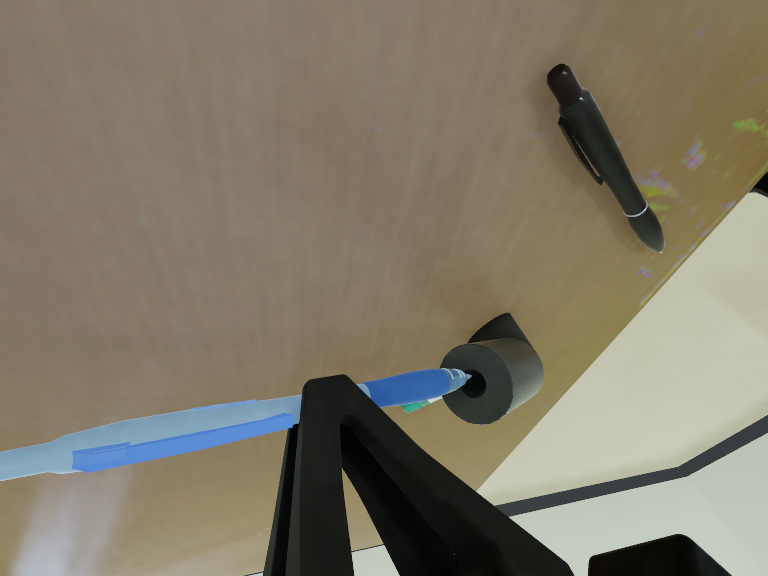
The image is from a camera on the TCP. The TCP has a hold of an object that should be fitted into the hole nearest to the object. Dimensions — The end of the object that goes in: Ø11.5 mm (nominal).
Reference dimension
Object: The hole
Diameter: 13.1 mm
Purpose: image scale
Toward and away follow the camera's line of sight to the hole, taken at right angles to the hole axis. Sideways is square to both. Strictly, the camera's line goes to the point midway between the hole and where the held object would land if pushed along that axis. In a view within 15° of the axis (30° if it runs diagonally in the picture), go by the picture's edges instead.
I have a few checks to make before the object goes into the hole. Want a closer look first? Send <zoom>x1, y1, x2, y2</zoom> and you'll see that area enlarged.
<zoom>400, 300, 550, 450</zoom>
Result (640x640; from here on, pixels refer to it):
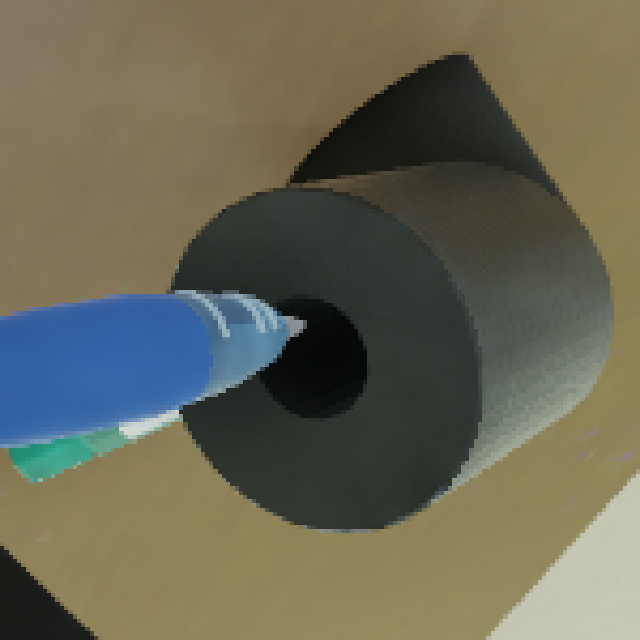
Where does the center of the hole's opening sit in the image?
(309, 357)
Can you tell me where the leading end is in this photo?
(302, 324)
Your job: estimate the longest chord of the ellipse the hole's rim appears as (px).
128 px
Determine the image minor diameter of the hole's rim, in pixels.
107 px
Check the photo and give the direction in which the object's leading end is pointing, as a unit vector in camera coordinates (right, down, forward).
[0.81, 0.03, 0.59]
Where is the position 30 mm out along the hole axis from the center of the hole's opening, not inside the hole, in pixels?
(175, 408)
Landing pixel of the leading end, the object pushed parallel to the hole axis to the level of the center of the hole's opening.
(338, 312)
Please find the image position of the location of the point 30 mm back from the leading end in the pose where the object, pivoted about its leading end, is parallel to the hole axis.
(157, 372)
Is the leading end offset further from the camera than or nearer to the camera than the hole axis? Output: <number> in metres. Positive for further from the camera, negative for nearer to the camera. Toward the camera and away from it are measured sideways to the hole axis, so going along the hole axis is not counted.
-0.0053
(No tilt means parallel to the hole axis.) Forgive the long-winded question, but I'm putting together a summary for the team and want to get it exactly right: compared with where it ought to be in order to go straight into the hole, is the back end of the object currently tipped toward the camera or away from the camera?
Away
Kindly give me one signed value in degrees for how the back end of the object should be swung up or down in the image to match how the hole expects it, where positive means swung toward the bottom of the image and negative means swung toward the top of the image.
+5°
